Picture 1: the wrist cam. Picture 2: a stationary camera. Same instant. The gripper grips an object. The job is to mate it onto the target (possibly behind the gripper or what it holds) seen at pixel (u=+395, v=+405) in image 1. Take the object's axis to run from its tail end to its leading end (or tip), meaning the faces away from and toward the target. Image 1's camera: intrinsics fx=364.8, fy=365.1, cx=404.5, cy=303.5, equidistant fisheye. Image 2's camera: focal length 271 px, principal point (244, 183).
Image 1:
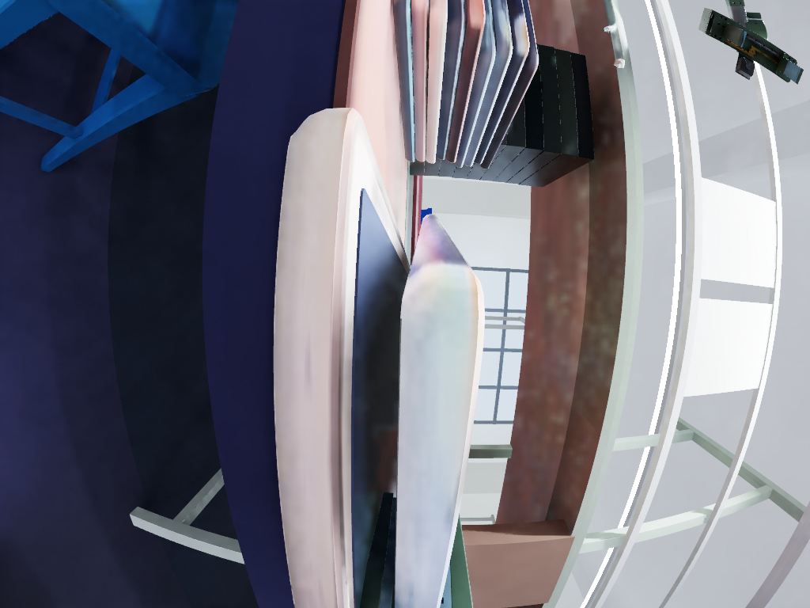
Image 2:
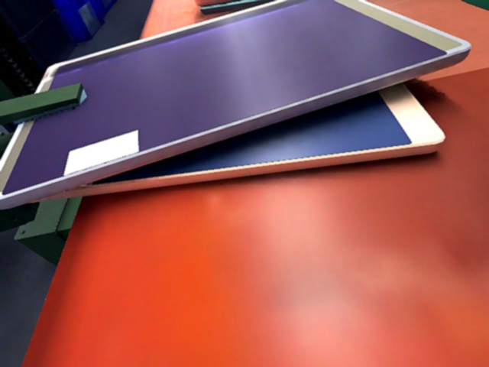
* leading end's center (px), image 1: (414, 381)
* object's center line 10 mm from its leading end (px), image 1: (431, 381)
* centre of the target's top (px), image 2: (200, 92)
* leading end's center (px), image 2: (215, 71)
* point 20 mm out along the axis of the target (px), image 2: (193, 68)
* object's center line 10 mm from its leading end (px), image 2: (212, 59)
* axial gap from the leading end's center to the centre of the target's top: 10 mm
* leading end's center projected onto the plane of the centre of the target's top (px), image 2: (218, 82)
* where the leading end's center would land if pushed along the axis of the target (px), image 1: (398, 380)
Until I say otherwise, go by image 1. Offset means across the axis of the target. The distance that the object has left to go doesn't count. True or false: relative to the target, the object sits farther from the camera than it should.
True
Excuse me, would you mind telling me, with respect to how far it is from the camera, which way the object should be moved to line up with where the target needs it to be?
Nearer the camera
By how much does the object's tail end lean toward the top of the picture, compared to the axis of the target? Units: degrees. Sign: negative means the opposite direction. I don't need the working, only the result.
0
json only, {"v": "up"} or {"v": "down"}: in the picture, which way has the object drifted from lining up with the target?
{"v": "up"}
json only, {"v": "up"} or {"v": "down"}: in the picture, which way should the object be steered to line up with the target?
{"v": "down"}
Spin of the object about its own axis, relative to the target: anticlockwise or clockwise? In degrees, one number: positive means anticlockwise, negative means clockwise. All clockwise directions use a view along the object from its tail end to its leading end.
15
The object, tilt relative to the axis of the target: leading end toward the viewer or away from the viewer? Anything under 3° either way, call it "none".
none
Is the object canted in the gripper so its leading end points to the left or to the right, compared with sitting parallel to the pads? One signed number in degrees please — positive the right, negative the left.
-90
